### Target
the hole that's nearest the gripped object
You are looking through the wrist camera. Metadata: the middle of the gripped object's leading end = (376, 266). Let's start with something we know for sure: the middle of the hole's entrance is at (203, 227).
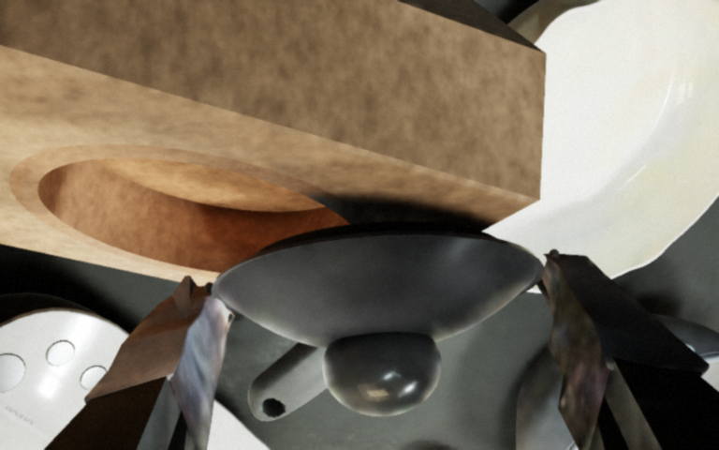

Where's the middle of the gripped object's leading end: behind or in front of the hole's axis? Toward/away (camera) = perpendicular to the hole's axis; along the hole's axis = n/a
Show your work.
Leading end at (376, 266), hole at (203, 227)
Gap along the axis ≈ 5.7 mm
Pushed straight in, it lands at (379, 236)
Its miss has a component of 18.4 px toward the viewer
Scale that way ≈ 1.72 px/mm
Offset = 18.4 / 1.72 = 10.7 mm
=> In front

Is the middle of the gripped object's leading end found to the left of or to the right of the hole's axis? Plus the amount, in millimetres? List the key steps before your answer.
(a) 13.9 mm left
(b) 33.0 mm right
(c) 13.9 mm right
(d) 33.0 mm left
Leading end at (376, 266), hole at (203, 227)
Gap along the axis ≈ 5.7 mm
Pushed straight in, it lands at (379, 236)
Its miss has a component of 175.0 px to the right
Scale that way ≈ 5.31 px/mm
Offset = 175.0 / 5.31 = 33.0 mm
=> b

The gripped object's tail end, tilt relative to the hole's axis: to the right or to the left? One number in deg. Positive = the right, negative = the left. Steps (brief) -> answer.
Leading end at (376, 266)
20 mm back along its center line: (383, 376)
If it were straight, that would be at (363, 375)
The difference has a component of 20.0 px to the right
At about 5.72 px/mm, that's 20.0 / 5.72 = 3.5 mm
Its tail end leans asin(3.5 / 20) = 10° that way, so its leading end points to the left
=> 10
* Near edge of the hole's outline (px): (194, 164)
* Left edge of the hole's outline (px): (42, 202)
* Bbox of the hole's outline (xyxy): [37, 158, 361, 276]
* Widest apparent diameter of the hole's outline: 329 px
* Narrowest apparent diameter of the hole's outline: 102 px
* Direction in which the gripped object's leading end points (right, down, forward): [-0.06, -0.94, 0.34]
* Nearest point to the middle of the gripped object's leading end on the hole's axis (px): (198, 255)
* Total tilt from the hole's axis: 10 degrees
